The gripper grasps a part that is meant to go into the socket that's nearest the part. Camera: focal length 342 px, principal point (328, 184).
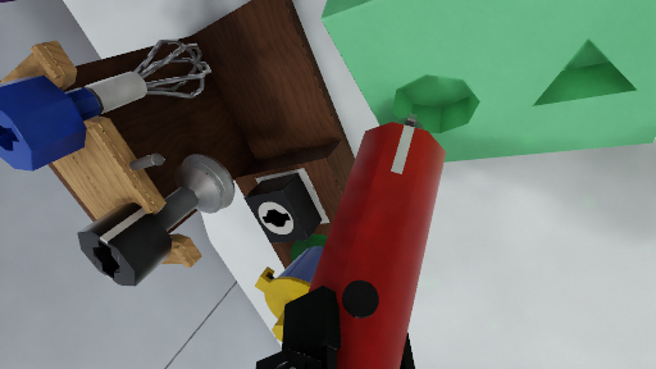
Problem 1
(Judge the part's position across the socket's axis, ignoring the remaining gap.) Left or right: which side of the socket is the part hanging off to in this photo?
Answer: left
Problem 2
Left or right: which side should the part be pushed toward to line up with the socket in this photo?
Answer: right
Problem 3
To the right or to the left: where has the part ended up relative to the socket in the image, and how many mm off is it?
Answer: To the left, 9.5 mm
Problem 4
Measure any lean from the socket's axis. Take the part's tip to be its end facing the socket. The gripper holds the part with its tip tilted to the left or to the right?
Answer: The tip is tilted to the right.
